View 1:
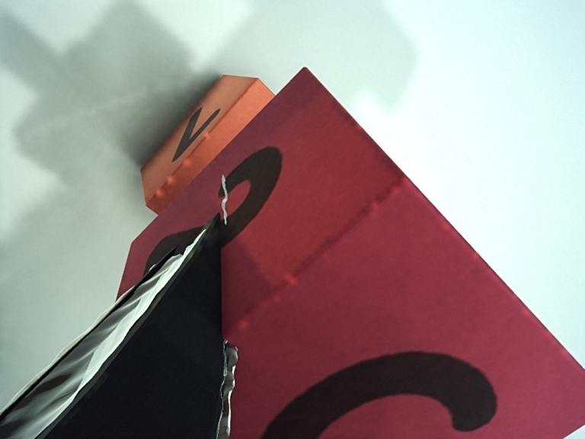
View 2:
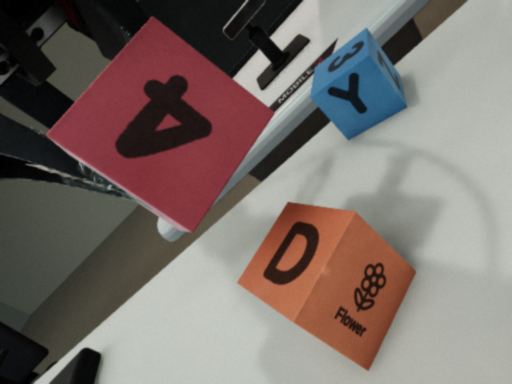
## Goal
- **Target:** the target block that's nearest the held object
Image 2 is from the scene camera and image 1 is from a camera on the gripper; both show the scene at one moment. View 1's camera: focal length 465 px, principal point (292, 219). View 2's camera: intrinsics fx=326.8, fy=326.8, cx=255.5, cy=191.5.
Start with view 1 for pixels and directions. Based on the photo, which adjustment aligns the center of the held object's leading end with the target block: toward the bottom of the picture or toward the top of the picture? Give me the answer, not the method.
down

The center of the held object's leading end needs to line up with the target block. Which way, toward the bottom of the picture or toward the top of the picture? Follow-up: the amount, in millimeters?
3.8 mm down

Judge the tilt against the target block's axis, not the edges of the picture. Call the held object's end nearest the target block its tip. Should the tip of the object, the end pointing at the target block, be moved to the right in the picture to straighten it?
No

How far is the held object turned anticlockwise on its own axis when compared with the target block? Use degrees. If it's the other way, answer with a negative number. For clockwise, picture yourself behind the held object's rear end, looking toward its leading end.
1

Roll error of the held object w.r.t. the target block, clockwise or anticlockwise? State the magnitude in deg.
1 deg anticlockwise

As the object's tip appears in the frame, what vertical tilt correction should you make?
Tip tilted down

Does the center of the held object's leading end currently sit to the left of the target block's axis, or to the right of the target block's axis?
left

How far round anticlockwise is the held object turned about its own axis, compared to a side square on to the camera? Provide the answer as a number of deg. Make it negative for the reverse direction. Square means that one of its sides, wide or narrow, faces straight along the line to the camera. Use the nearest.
27

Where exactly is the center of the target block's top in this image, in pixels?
(262, 195)

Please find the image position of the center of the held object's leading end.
(299, 232)

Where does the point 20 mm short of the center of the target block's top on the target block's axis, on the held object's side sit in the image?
(282, 213)

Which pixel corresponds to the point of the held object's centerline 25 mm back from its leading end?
(323, 306)

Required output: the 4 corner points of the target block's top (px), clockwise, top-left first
(257, 75), (364, 185), (267, 296), (143, 205)

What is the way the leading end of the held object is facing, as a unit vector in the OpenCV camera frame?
[-0.16, -0.48, 0.86]

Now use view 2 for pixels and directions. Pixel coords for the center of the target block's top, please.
(289, 250)

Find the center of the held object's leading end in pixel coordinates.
(222, 179)

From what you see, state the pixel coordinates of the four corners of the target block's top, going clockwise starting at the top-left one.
(287, 201), (356, 210), (292, 323), (235, 283)

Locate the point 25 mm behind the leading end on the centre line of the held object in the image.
(169, 142)

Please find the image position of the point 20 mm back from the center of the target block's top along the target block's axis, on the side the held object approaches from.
(259, 226)

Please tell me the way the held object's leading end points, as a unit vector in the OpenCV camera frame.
[0.80, 0.58, 0.18]

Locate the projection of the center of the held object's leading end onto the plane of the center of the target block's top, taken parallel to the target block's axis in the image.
(295, 239)

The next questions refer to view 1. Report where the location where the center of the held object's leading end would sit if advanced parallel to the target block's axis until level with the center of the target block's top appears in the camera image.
(248, 184)
